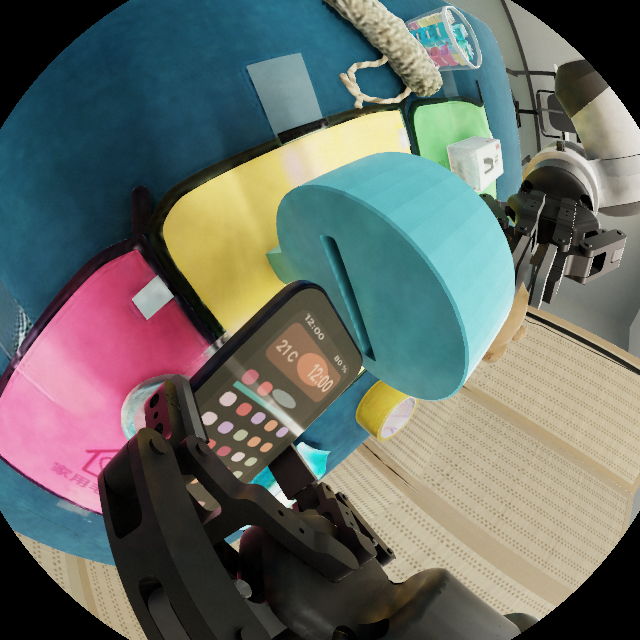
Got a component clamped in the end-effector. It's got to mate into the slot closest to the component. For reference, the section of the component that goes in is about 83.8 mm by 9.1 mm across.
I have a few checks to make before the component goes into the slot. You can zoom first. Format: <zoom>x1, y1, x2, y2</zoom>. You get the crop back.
<zoom>140, 170, 500, 530</zoom>
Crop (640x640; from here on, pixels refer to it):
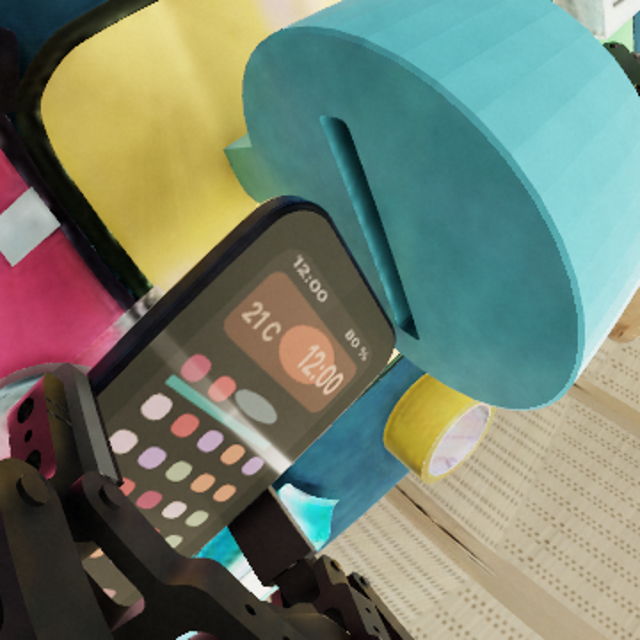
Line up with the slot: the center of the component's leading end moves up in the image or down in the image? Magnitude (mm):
up, 3 mm
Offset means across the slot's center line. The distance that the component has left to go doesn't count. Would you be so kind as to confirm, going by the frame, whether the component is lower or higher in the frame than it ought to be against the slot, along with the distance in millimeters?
Lower, 3 mm
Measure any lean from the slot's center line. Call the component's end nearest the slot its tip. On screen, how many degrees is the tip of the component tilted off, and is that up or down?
6°, up
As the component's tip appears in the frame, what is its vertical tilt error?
Tip tilted up
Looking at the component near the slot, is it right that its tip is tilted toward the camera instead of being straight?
Yes
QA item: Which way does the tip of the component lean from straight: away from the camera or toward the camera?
The tip leans 4° toward the camera.
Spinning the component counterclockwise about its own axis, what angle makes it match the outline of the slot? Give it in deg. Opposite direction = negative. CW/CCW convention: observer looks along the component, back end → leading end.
1
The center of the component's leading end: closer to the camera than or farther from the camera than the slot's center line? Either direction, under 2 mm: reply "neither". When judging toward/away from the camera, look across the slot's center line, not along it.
farther
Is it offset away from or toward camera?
Away
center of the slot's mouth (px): (378, 246)
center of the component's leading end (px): (360, 274)
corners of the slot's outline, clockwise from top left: (317, 114), (345, 119), (420, 342), (398, 327)
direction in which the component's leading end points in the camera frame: [0.69, -0.69, 0.21]
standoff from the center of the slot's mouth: 6 mm
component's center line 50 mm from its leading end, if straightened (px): (235, 377)
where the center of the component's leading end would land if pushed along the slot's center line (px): (373, 262)
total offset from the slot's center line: 12 mm
